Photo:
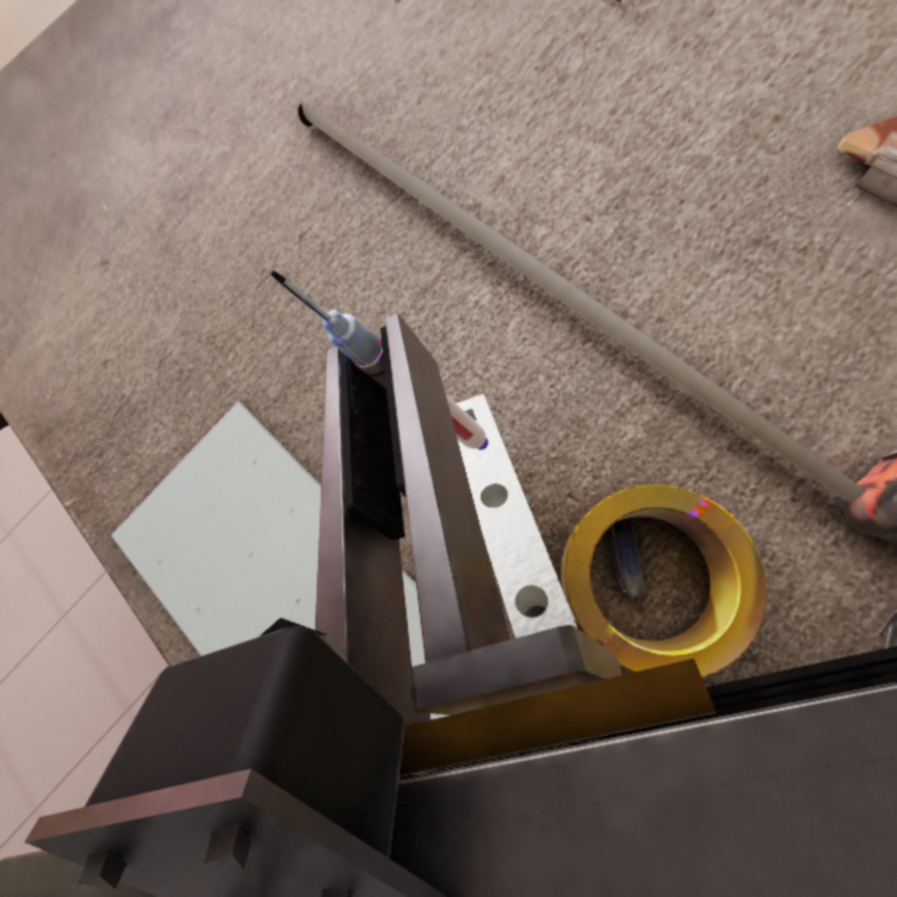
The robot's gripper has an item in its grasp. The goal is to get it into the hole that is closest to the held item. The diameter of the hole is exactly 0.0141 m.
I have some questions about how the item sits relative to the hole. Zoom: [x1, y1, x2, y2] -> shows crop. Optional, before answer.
[370, 320, 610, 560]
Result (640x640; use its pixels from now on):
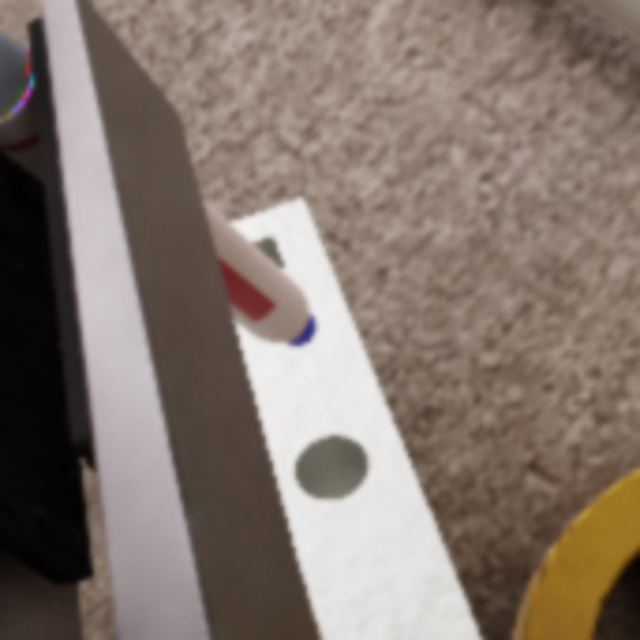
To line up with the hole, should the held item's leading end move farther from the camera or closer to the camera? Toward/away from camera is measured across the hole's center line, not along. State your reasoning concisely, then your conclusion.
Leading end at [299, 329], hole at [331, 467]
Gap along the axis ≈ 40.1 mm
Pushed straight in, it lands at [342, 455]
Its miss has a component of 8.4 px farther from the camera
Scale that way ≈ 4.54 px/mm
Offset = 8.4 / 4.54 = 1.9 mm
Answer: Closer
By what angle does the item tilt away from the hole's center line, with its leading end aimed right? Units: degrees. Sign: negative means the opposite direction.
+14
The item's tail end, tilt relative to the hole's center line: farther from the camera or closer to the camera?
Closer
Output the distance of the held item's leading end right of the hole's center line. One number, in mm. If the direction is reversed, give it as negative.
+2.6
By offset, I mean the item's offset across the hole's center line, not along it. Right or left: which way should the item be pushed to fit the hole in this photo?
It should be pushed to the left.
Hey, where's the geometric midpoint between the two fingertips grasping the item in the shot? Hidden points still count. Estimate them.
[38, 106]
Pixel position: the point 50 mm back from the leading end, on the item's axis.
[165, 220]
